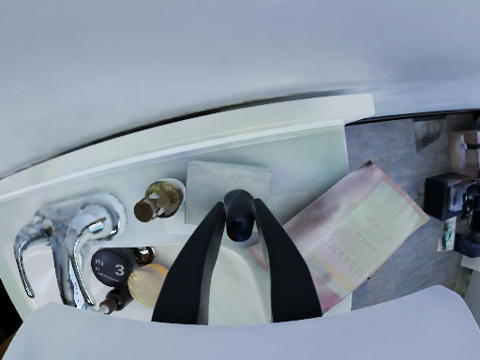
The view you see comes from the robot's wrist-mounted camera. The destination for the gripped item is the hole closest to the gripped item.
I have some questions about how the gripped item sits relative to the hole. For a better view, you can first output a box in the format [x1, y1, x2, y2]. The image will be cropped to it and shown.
[200, 140, 300, 240]
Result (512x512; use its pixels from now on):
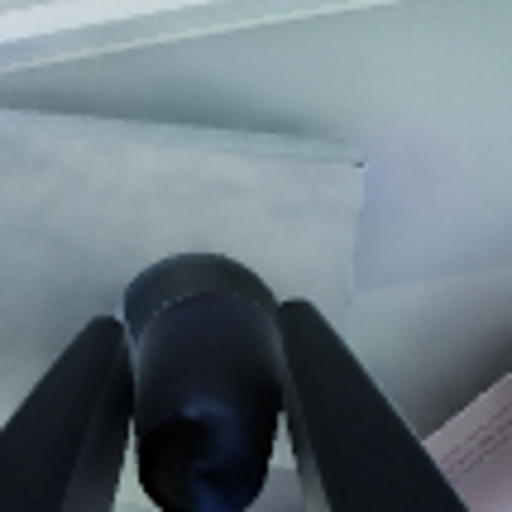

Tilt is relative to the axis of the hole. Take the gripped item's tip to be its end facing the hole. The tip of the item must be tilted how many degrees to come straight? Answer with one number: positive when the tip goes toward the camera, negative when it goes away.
-7°

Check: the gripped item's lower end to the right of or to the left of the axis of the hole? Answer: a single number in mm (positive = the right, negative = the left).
2.2

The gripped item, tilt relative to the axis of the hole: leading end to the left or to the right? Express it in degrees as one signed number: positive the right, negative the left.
0
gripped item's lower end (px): [210, 360]
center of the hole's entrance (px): [198, 337]
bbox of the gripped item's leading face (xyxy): [136, 289, 285, 427]
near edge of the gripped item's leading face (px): [216, 290]
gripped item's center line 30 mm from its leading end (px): [203, 450]
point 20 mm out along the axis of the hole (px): [194, 375]
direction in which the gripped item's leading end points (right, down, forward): [0.04, -0.27, 0.96]
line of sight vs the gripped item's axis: 23°
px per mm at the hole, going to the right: 6.4

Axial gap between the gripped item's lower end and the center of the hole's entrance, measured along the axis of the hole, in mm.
Unclear at this size: roughly 3 to 22 mm. A closer look would settle it.
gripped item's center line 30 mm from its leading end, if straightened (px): [206, 426]
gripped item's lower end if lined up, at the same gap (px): [197, 347]
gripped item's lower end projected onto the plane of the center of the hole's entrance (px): [211, 350]
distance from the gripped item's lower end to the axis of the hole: 2.9 mm
